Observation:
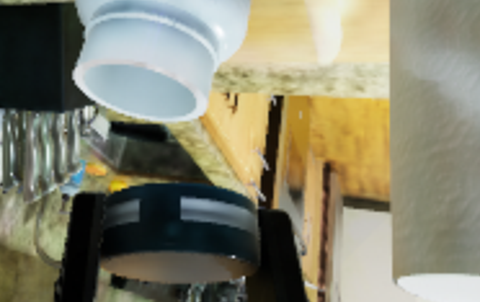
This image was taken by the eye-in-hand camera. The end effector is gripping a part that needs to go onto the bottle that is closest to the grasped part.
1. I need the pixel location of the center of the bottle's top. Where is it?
(139, 93)
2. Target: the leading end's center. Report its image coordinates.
(178, 208)
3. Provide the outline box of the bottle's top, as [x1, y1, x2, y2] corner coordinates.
[73, 58, 207, 122]
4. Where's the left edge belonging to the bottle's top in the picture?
(73, 77)
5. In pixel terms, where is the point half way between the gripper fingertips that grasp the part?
(178, 215)
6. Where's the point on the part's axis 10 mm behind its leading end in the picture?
(177, 251)
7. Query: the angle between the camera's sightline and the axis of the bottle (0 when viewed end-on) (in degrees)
67.0 degrees
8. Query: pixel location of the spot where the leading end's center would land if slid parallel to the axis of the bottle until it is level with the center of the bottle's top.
(196, 118)
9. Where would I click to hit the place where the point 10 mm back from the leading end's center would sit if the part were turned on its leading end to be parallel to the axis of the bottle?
(170, 250)
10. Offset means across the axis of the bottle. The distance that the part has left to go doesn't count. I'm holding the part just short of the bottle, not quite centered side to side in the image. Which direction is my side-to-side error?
Rightward.
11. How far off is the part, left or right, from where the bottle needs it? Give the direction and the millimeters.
16.5 mm right
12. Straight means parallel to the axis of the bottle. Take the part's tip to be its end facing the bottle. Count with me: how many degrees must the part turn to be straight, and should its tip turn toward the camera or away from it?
6.1 degrees, toward the camera.
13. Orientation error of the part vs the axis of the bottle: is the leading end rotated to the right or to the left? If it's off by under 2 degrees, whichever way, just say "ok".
left
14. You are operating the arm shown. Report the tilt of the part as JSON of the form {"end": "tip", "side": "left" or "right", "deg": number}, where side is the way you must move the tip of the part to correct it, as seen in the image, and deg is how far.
{"end": "tip", "side": "right", "deg": 10.2}
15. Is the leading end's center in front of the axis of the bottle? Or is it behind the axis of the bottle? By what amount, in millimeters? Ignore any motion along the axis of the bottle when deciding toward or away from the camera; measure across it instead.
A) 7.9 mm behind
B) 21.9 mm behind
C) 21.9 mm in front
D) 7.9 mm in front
A
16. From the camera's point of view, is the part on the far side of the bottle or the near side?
The far side
